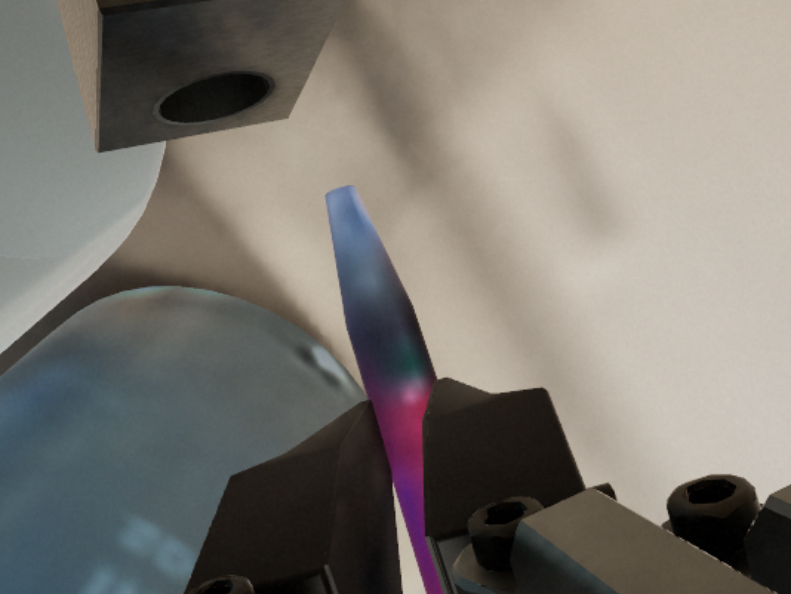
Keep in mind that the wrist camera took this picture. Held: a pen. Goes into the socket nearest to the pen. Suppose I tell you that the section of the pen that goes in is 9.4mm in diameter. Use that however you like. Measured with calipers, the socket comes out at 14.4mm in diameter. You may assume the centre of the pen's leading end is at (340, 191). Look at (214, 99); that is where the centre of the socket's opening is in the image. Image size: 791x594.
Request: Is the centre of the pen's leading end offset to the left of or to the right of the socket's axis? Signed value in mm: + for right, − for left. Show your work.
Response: Leading end at (340, 191), socket at (214, 99)
Gap along the axis ≈ 13.2 mm
Pushed straight in, it lands at (314, 103)
Its miss has a component of 94.4 px right
Scale that way ≈ 7.49 px/mm
Offset = 94.4 / 7.49 = 12.6 mm
=> 12.6
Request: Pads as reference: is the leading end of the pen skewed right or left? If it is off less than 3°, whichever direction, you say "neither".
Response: neither
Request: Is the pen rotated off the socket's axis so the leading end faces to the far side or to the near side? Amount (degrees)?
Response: far side, 3°
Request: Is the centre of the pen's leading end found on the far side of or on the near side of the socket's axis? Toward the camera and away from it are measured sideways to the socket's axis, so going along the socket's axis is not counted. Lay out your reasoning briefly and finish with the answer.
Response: Leading end at (340, 191), socket at (214, 99)
Gap along the axis ≈ 13.2 mm
Pushed straight in, it lands at (314, 103)
Its miss has a component of 30.5 px to the far side
Scale that way ≈ 2.63 px/mm
Offset = 30.5 / 2.63 = 11.6 mm
=> far side
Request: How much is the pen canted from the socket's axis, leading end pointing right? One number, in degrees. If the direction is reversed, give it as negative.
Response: -1
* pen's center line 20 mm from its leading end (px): (383, 328)
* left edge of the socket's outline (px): (159, 114)
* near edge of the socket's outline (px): (205, 78)
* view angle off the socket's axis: 69°
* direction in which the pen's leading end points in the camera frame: [-0.29, -0.93, 0.20]
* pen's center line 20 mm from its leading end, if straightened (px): (380, 330)
